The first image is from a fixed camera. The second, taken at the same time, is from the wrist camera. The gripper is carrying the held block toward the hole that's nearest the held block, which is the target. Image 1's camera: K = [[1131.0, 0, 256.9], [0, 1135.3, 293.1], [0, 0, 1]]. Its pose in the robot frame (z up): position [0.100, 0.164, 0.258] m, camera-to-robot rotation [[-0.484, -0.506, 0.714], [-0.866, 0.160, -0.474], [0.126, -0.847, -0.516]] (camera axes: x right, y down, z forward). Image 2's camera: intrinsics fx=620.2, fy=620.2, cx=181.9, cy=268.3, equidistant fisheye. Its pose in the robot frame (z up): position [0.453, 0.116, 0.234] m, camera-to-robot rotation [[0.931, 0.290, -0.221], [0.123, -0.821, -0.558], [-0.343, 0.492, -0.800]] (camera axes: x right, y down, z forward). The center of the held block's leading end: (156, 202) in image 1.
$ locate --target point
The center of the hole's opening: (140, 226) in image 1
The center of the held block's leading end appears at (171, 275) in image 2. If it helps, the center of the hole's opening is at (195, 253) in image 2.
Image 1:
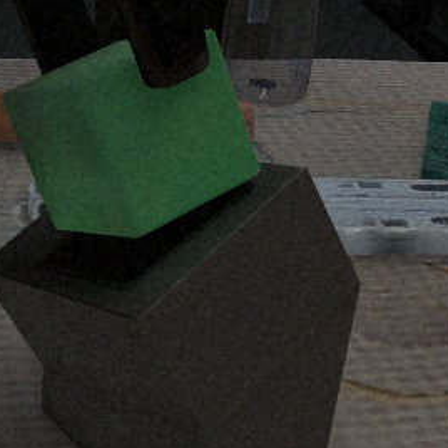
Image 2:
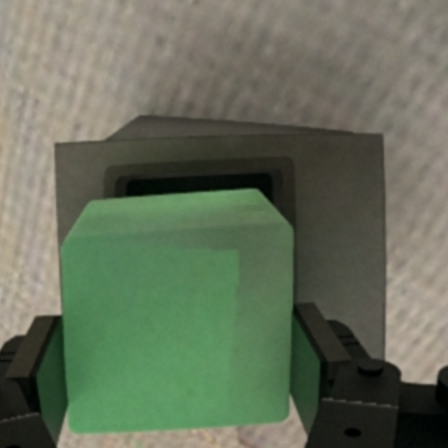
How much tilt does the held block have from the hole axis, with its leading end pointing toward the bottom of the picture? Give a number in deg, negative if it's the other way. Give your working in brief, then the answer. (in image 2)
Leading end at (171, 275)
50 mm back along its center line: (176, 339)
If it were straight, that would be at (161, 299)
The difference has a component of 40.8 px toward the bottom of the picture
At about 4.19 px/mm, that's 40.8 / 4.19 = 9.7 mm
Its rear end leans asin(9.7 / 50) = 11° that way, so its leading end points toward the top of the picture
Answer: -11

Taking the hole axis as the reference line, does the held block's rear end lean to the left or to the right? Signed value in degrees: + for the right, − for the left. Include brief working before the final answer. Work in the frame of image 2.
Leading end at (171, 275)
50 mm back along its center line: (176, 339)
If it were straight, that would be at (161, 299)
The difference has a component of 14.7 px to the right
At about 4.26 px/mm, that's 14.7 / 4.26 = 3.5 mm
Its rear end leans asin(3.5 / 50) = 4° that way, so its leading end points to the left
Answer: 4

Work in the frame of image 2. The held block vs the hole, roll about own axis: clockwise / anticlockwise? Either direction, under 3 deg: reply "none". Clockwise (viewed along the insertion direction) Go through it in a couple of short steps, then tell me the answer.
Across its leading end, its midline runs from (81, 280) to (261, 270)
Matched to the hole, that would run from (81, 279) to (261, 271)
So it's rolled about 1° anticlockwise
Answer: none

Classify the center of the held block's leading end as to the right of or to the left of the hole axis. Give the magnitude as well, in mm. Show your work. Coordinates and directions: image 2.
Leading end at (171, 275), hole at (195, 253)
Gap along the axis ≈ 6.9 mm
Pushed straight in, it lands at (172, 272)
Its miss has a component of 22.7 px to the left
Scale that way ≈ 3.1 px/mm
Offset = 22.7 / 3.1 = 7.3 mm
Answer: 7.3 mm left

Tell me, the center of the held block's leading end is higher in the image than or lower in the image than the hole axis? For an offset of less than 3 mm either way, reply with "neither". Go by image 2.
Lower
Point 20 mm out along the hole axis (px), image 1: (113, 179)
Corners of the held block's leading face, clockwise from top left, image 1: (53, 230), (168, 168), (263, 172), (142, 242)
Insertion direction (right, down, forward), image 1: [0.40, 0.76, 0.51]
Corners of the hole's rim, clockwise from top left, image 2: (104, 174), (282, 167), (286, 331), (112, 336)
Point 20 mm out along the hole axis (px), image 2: (194, 258)
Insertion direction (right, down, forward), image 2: [0.03, -0.10, 0.99]
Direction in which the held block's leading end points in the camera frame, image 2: [-0.04, -0.29, 0.96]
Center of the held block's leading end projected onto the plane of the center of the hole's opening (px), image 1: (165, 218)

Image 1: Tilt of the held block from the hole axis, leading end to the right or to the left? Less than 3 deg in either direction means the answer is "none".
Left

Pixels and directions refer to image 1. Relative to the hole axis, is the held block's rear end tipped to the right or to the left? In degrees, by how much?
9 deg right
